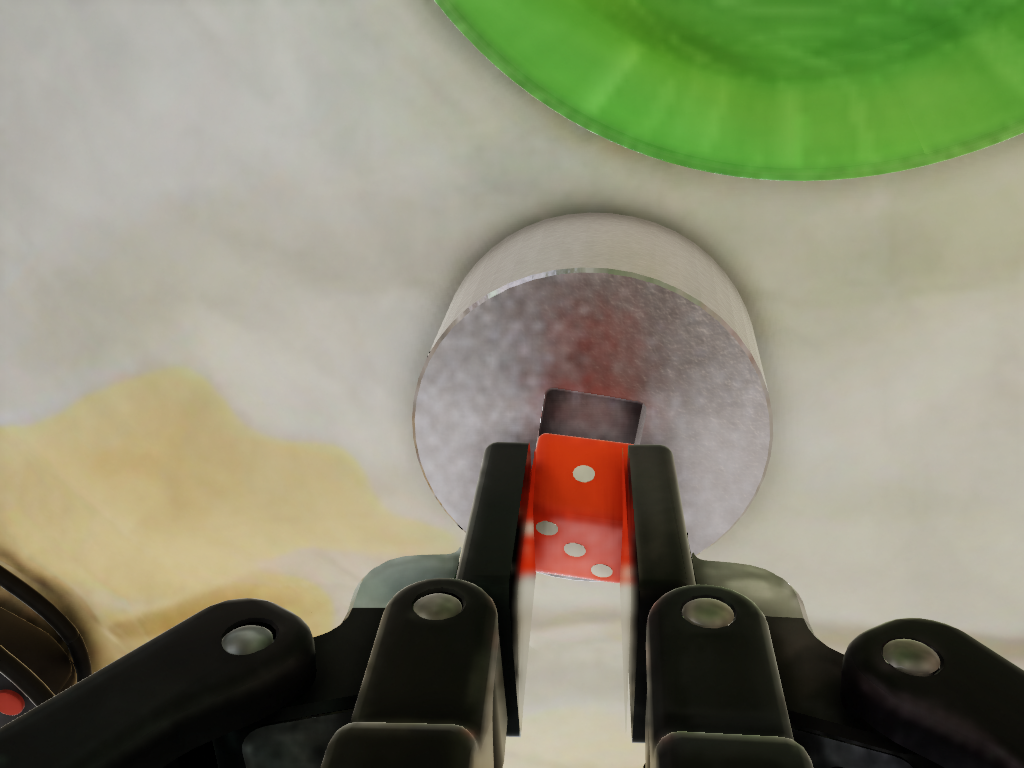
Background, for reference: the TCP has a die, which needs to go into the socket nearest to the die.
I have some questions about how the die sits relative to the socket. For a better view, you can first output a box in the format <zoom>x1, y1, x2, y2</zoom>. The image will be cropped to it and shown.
<zoom>460, 310, 760, 610</zoom>
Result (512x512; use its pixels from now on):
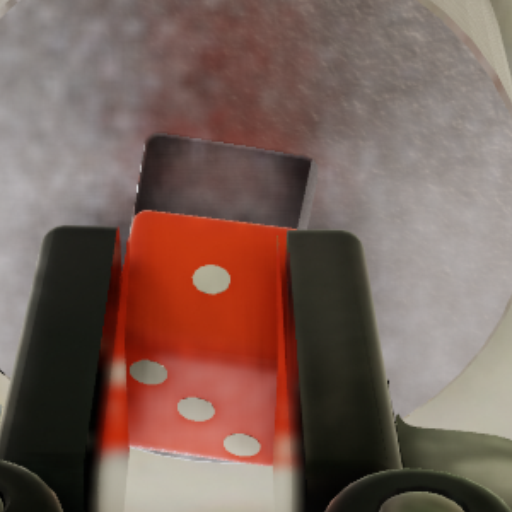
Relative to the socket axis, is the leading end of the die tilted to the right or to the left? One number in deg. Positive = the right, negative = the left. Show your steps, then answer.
Leading end at [218, 270]
10 mm back along its center line: [204, 357]
If it were straight, that would be at [212, 332]
The difference has a component of 6.0 px to the left
At about 11.75 px/mm, that's 6.0 / 11.75 = 0.5 mm
Its rear end leans asin(0.5 / 10) = 3° that way, so its leading end points to the right
So: 3
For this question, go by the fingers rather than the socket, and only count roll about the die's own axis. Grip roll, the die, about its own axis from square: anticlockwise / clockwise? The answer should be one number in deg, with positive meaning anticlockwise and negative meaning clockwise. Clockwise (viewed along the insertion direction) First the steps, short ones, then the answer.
Across its leading end, its midline runs from [133, 260] to [303, 282]
Square in the fingers, that would run from [133, 262] to [303, 279]
So it's rolled about 2° clockwise
So: -2
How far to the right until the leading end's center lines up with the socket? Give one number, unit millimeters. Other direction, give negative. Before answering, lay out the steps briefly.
Leading end at [218, 270], socket at [219, 219]
Gap along the axis ≈ 8.9 mm
Pushed straight in, it lands at [222, 221]
Its miss has a component of 3.1 px to the right
Scale that way ≈ 10.61 px/mm
Offset = 3.1 / 10.61 = 0.3 mm
So: -0.3
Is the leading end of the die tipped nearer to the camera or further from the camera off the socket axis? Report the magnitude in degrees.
17 degrees nearer
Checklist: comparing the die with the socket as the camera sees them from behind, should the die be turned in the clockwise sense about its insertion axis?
Yes
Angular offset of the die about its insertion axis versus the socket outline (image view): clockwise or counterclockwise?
counterclockwise
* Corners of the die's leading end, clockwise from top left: [135, 201], [310, 223], [296, 336], [132, 314]
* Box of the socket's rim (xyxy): [122, 129, 322, 306]
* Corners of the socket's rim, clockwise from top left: [145, 129], [322, 158], [290, 306], [122, 278]
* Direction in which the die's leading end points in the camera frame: [0.17, -0.69, 0.71]
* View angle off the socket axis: 30 degrees
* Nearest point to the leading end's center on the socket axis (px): [214, 269]
